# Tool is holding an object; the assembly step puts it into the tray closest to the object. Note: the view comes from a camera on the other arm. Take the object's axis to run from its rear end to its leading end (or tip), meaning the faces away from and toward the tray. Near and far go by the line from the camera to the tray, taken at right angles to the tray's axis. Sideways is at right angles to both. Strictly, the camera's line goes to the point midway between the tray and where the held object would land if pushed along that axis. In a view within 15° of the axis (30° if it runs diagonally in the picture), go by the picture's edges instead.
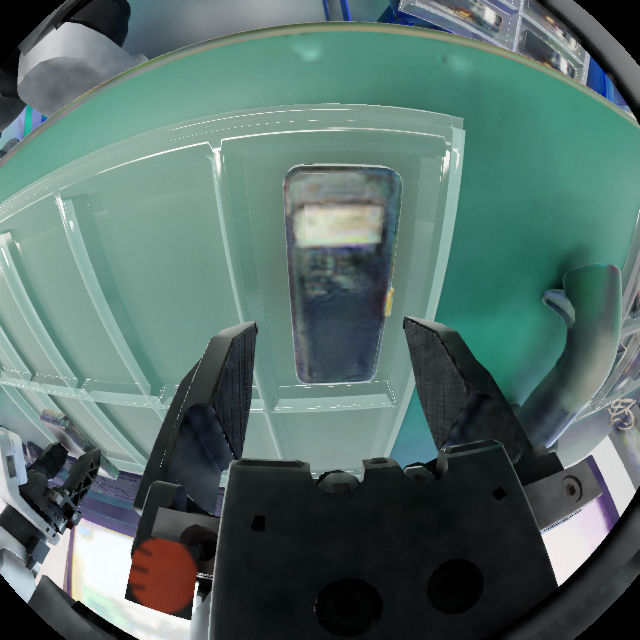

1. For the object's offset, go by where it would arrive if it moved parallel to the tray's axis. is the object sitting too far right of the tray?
no

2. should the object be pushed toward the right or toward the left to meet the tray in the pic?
toward the right

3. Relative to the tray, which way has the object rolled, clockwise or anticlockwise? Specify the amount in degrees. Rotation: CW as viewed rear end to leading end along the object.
2.1 degrees clockwise

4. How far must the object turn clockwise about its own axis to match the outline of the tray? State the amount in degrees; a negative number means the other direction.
-2.1

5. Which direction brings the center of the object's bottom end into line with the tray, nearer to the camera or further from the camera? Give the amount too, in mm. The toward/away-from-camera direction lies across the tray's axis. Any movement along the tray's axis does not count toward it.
Hard to tell from this view: somewhere between 13 mm nearer and 5 mm further. A closer look or another angle would help.

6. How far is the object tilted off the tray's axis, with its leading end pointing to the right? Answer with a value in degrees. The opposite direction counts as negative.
+1.4

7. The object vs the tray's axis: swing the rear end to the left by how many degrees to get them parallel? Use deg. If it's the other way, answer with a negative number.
-1.4
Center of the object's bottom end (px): [83, 442]
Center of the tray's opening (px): [91, 438]
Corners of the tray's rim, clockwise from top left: [32, 390], [77, 399], [150, 474], [102, 463]
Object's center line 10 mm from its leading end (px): [79, 449]
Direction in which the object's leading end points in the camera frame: [-0.02, -0.58, 0.81]
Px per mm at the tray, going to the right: 0.9
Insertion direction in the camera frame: [-0.04, -0.60, 0.80]
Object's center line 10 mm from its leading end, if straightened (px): [80, 449]
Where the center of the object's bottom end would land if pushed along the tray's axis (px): [85, 437]
